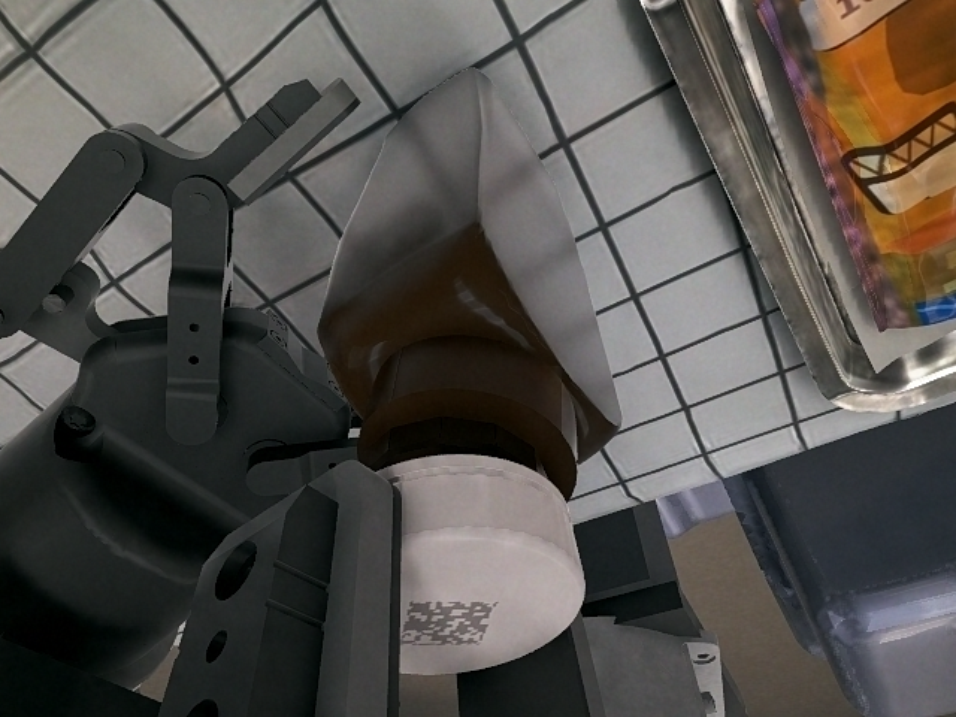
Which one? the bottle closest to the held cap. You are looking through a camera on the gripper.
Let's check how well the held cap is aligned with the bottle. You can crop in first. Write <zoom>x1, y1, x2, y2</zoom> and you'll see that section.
<zoom>240, 260, 640, 660</zoom>
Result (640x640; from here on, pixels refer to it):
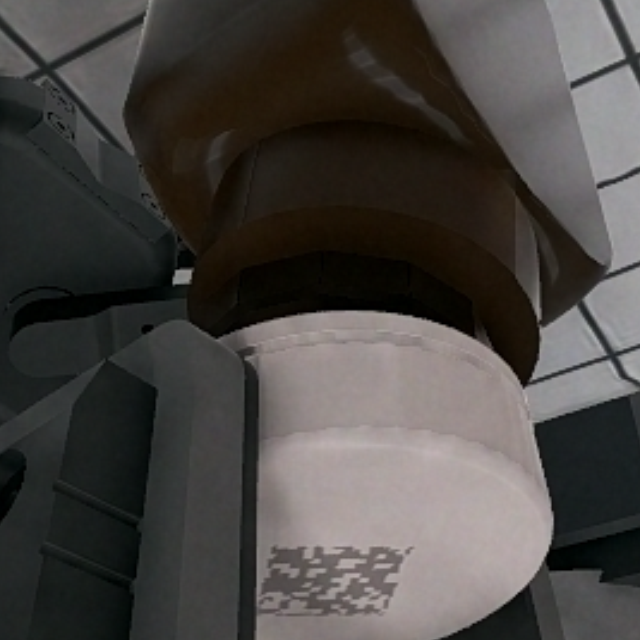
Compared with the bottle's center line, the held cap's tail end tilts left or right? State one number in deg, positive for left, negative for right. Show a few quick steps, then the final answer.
Leading end at (331, 443)
10 mm back along its center line: (339, 539)
If it were straight, that would be at (327, 539)
The difference has a component of 12.0 px right
At about 11.22 px/mm, that's 12.0 / 11.22 = 1.1 mm
Its tail end leans asin(1.1 / 10) = 6° that way, so its leading end points left
=> -6
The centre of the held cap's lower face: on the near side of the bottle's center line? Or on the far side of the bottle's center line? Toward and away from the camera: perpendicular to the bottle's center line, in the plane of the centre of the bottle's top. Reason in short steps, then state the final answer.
Leading end at (331, 443), bottle at (337, 393)
Gap along the axis ≈ 7.7 mm
Pushed straight on, it lands at (335, 379)
Its miss has a component of 14.0 px to the near side
Scale that way ≈ 6.0 px/mm
Offset = 14.0 / 6.0 = 2.3 mm
=> Near side
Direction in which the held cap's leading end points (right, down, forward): [-0.11, -0.63, 0.77]
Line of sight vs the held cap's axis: 56°
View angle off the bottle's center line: 53°
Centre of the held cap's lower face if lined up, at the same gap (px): (334, 457)
